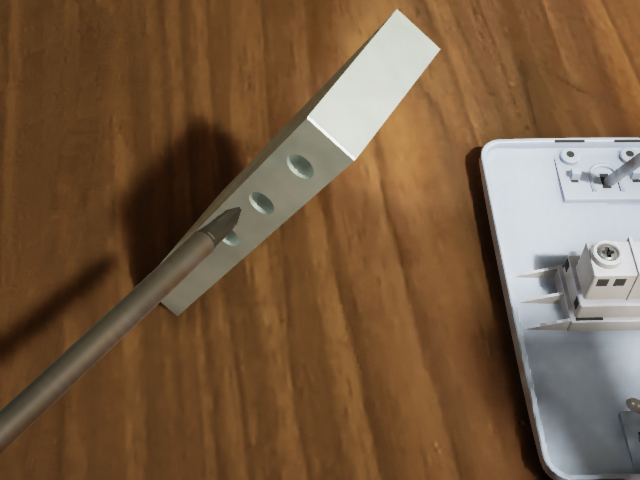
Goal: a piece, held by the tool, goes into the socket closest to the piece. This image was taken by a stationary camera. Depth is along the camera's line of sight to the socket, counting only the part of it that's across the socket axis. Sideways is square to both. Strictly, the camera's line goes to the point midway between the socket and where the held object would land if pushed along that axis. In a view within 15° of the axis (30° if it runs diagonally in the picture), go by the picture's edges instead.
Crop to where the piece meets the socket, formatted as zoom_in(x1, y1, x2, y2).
zoom_in(130, 130, 320, 320)
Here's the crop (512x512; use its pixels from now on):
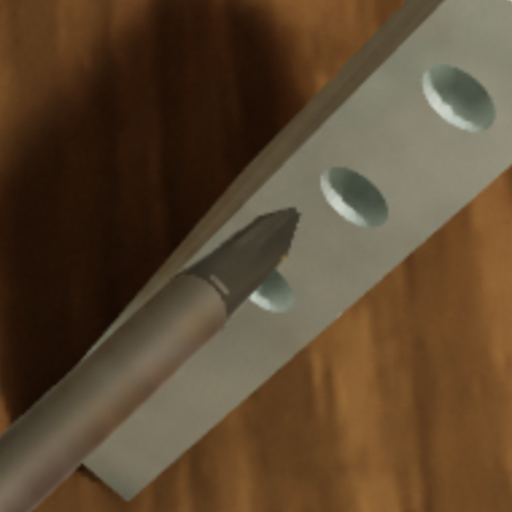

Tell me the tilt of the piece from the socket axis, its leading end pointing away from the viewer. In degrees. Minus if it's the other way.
10

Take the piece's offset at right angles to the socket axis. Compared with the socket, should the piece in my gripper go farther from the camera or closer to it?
It should go farther from the camera.

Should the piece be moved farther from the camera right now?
Yes

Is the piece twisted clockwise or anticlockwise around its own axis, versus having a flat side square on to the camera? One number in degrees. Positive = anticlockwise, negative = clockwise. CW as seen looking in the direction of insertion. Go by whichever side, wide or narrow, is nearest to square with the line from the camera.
-6

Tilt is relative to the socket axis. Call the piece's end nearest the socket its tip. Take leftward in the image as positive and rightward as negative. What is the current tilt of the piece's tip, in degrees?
-5°
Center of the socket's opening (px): (354, 197)
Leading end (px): (294, 212)
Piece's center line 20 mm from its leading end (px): (162, 335)
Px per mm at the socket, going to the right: 11.4
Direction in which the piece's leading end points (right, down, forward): [0.49, -0.52, 0.70]
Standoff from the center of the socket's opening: 6 mm
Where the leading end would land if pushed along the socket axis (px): (331, 168)
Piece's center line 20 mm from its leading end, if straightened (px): (165, 369)
